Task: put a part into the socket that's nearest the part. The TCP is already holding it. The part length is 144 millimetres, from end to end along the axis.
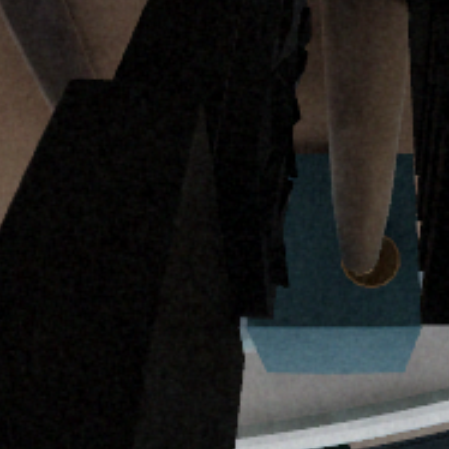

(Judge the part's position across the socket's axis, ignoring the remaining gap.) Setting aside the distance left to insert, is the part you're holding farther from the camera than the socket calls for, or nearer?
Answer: Nearer
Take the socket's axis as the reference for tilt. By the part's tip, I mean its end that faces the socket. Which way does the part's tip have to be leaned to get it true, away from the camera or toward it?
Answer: Away
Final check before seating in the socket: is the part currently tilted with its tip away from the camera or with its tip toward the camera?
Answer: It is tilted with its tip 5° toward the camera.
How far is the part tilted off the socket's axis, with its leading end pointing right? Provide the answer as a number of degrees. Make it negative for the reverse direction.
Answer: 1
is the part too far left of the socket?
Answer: yes
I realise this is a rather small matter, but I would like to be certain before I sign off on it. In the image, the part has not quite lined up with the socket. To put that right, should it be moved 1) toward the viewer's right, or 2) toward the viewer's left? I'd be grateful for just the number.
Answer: 1
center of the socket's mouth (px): (369, 259)
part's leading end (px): (359, 258)
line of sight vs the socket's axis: 18°
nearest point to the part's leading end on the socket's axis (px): (371, 240)
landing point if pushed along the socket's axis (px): (358, 276)
